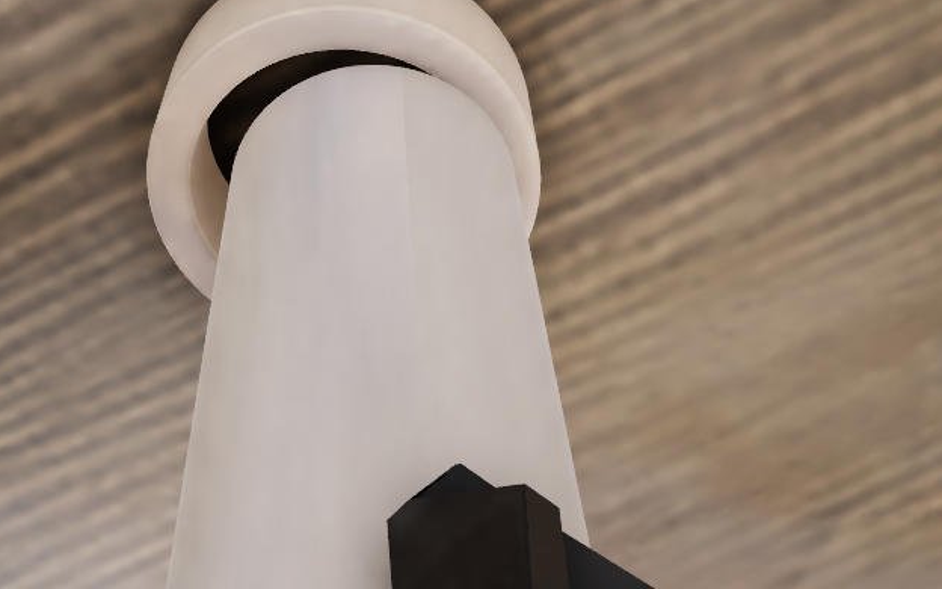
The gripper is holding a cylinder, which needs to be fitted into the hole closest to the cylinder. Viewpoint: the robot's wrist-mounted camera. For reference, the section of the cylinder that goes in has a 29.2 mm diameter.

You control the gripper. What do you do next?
Shift the cylinder 3.0 mm left. Then guide it straight in.
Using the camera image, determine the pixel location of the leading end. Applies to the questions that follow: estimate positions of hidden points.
[373, 193]
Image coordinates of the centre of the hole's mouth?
[344, 192]
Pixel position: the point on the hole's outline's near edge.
[350, 50]
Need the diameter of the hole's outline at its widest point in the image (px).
309 px
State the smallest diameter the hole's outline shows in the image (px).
264 px
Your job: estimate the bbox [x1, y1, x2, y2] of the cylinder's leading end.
[230, 63, 514, 310]
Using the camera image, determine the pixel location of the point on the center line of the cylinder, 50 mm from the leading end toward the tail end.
[379, 537]
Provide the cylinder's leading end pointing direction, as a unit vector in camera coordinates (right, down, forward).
[-0.04, -0.52, 0.86]
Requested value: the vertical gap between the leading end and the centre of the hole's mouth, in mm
0.5 mm
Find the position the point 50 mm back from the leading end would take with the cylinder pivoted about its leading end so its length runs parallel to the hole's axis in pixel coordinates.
[362, 543]
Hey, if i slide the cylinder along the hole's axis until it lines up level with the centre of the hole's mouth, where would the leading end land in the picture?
[373, 191]
